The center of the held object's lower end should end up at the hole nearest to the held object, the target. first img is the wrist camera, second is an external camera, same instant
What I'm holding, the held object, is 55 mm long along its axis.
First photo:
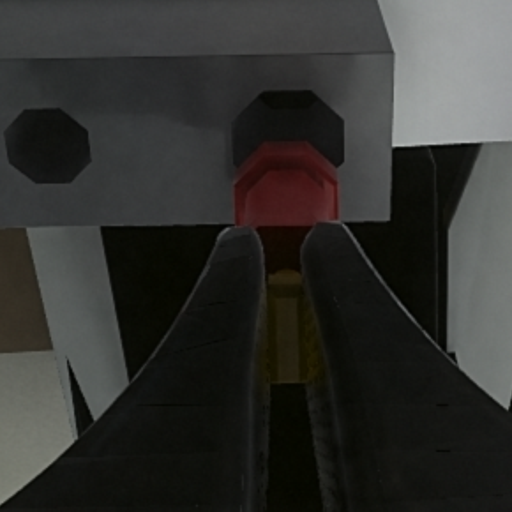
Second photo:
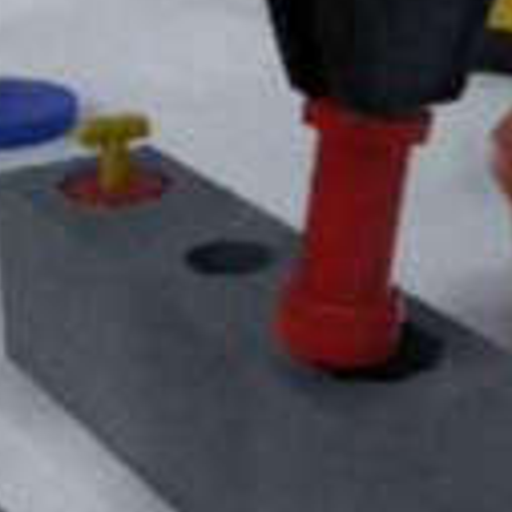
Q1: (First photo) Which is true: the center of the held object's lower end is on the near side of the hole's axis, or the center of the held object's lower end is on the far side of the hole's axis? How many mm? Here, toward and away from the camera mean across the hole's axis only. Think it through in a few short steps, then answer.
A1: The first photo: leading end at (286, 186), hole at (288, 142)
The second photo: leading end at (335, 343), hole at (376, 349)
Let g be the gap along the axis, d the offset away from the first photo's camera, and s the offset to the right in the first photo
s ≈ -0.2 mm
In the first photo it looks 8.5 mm out along the axis: 0.44 g + 0.9 d = 8.5
In the second photo it looks 1.0 mm out along the axis: 0.88 g - 0.27 d - 0.39 s = 1.0
Solving: g = 3.4 mm, d = 7.8 mm
=> 7.8 mm to the far side

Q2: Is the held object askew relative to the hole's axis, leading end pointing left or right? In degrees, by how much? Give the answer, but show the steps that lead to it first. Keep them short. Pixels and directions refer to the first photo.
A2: Leading end at (286, 186)
50 mm back along its center line: (287, 321)
If it were straight, that would be at (283, 366)
The difference has a component of 2.9 px right
At about 7.39 px/mm, that's 2.9 / 7.39 = 0.4 mm
Its rear end leans asin(0.4 / 50) = 0° that way
=> 0 deg

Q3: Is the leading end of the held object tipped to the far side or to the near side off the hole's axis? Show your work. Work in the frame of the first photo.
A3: Leading end at (286, 186)
50 mm back along its center line: (287, 321)
If it were straight, that would be at (283, 366)
The difference has a component of 42.6 px to the near side
At about 5.97 px/mm, that's 42.6 / 5.97 = 7.1 mm
Its rear end leans asin(7.1 / 50) = 8° that way, so its leading end points to the far side
=> Far side

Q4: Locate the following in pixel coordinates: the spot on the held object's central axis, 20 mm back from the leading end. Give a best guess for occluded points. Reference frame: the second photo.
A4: (352, 226)

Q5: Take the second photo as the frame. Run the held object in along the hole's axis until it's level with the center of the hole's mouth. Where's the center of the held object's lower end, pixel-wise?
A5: (335, 362)

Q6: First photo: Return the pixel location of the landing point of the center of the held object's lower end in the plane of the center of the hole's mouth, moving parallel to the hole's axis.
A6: (286, 178)
